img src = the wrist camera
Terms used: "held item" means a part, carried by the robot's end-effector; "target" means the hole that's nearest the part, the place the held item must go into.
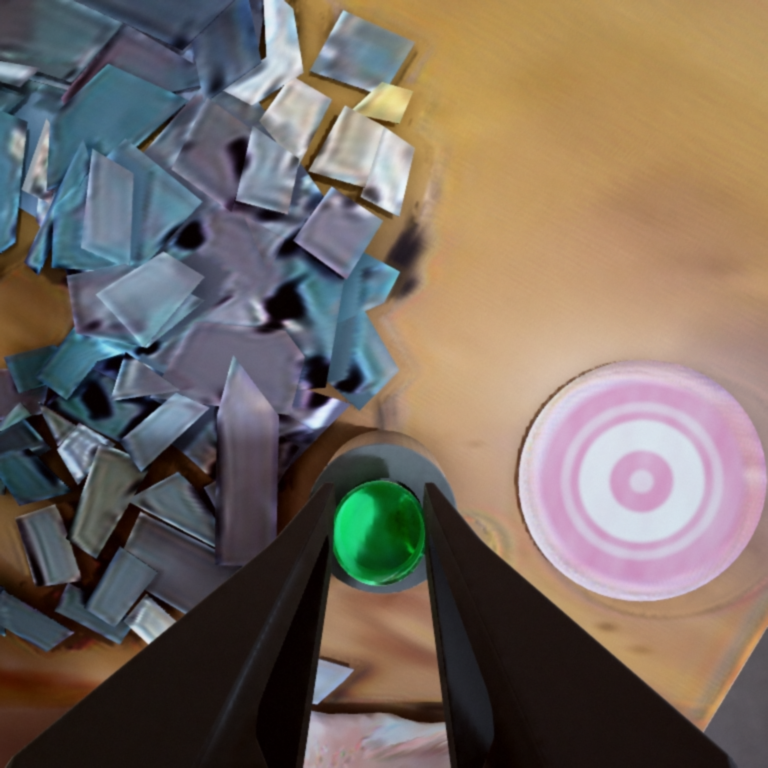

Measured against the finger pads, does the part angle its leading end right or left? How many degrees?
Right, 1.6 deg
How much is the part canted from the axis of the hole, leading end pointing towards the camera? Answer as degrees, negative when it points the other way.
-15.0
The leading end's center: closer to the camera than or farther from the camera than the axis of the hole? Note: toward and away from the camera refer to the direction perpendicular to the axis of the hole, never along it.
Closer
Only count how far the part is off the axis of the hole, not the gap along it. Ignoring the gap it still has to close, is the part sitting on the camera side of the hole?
Yes
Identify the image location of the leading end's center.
[380, 525]
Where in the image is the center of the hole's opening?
[381, 519]
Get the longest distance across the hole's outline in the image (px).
85 px
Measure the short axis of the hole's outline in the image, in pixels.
83 px
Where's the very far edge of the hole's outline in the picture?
[378, 561]
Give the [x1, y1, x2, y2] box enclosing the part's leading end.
[336, 480, 424, 573]
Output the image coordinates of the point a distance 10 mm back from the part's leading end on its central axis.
[379, 531]
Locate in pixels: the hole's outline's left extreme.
[339, 515]
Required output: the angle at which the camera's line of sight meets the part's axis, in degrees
9.3 deg
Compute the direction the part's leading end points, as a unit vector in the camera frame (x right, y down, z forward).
[0.02, 0.23, 0.97]
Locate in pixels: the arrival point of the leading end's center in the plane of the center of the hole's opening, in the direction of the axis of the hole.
[381, 512]
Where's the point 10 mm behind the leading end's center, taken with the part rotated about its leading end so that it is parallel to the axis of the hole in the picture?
[379, 540]
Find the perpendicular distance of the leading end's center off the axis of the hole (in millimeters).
2.5 mm
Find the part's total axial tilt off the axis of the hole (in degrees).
15.0 deg
